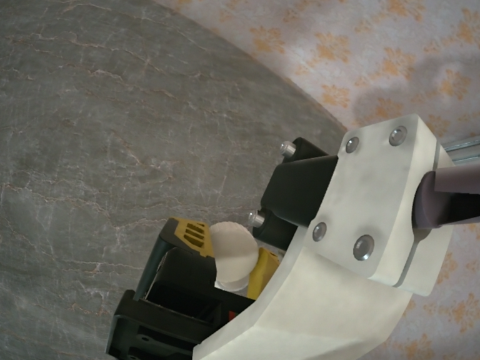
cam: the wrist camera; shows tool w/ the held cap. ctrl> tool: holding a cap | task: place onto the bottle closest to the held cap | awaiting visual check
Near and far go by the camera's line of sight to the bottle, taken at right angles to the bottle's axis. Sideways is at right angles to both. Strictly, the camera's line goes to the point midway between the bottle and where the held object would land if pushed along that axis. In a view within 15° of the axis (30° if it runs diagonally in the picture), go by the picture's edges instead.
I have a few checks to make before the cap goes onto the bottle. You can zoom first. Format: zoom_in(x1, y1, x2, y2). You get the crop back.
zoom_in(110, 140, 290, 320)
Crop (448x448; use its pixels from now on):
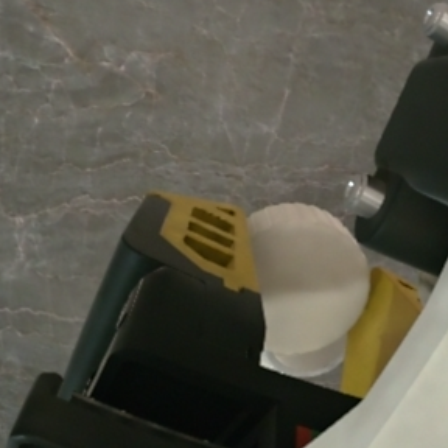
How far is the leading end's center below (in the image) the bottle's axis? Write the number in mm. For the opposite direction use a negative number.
-12.9
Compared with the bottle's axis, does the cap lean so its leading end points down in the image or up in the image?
Up
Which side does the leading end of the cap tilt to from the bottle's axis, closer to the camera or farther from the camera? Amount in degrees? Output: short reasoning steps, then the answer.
Leading end at [289, 269]
10 mm back along its center line: [294, 284]
If it were straight, that would be at [303, 275]
The difference has a component of 2.9 px closer to the camera
At about 3.26 px/mm, that's 2.9 / 3.26 = 0.9 mm
Its tail end leans asin(0.9 / 10) = 5° that way, so its leading end points farther from the camera
=> Farther, 5 degrees
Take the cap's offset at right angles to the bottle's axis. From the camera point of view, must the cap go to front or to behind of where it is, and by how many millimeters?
To behind, 19.6 mm
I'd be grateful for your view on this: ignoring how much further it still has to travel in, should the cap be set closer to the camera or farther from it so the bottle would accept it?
farther
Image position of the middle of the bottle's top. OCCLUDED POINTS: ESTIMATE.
[312, 325]
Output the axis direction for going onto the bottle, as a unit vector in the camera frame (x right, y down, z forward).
[-0.44, 0.13, 0.89]
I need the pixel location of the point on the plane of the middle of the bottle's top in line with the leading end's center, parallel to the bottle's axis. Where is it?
[278, 265]
